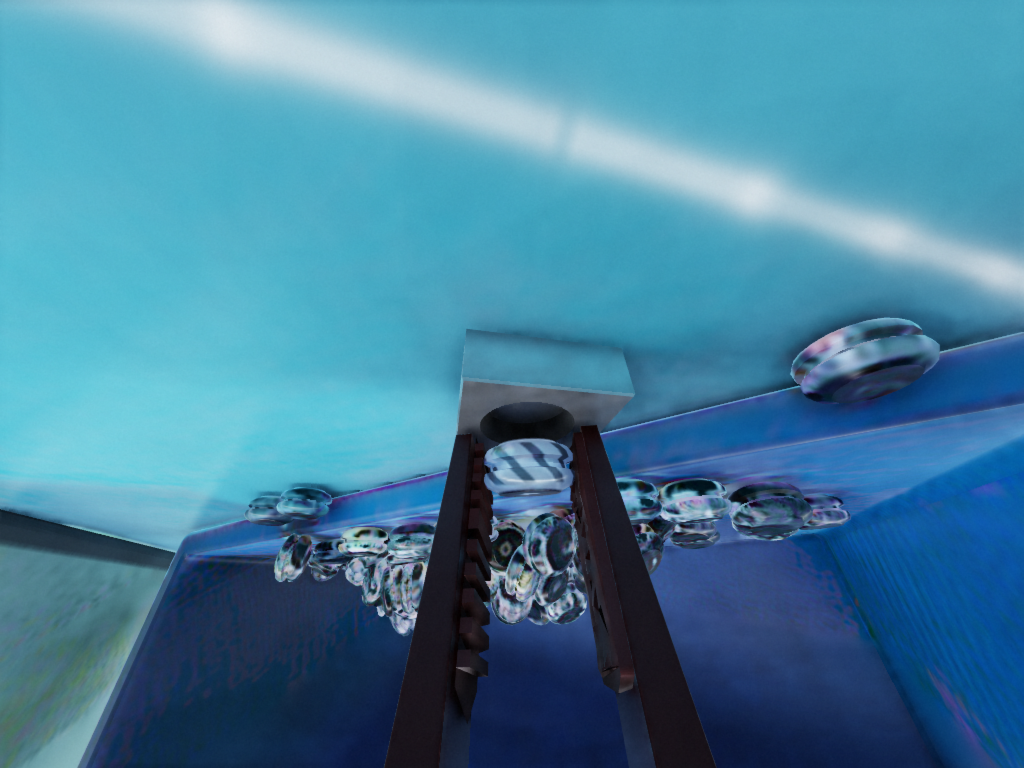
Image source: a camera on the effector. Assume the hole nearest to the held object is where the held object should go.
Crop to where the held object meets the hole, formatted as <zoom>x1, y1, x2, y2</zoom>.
<zoom>430, 340, 610, 520</zoom>
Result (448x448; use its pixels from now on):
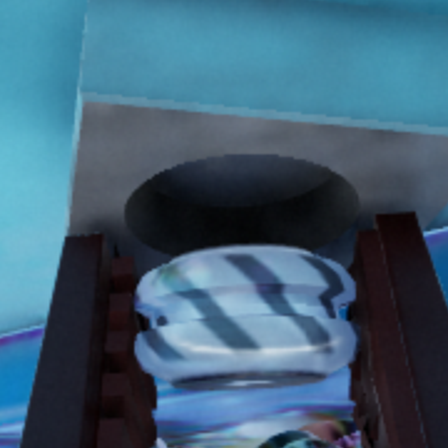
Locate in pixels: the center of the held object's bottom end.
(241, 261)
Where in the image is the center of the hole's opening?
(241, 216)
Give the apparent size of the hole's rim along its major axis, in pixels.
236
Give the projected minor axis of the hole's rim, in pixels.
110
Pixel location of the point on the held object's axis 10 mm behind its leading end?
(247, 362)
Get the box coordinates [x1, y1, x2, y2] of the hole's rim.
[123, 153, 359, 264]
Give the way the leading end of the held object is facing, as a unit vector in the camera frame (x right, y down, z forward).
[-0.04, -0.91, 0.41]
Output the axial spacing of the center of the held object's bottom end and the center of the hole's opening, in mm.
2.3
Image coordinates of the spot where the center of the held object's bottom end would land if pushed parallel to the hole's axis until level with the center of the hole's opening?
(240, 241)
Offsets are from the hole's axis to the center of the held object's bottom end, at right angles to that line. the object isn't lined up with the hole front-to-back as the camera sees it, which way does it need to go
forward, toward the camera
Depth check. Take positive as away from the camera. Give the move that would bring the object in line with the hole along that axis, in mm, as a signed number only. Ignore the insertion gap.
-5.7
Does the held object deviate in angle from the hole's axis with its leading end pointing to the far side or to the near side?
Near side
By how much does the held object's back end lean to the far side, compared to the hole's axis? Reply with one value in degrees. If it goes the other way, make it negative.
11.2
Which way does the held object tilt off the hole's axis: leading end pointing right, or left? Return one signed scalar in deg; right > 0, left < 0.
-0.4
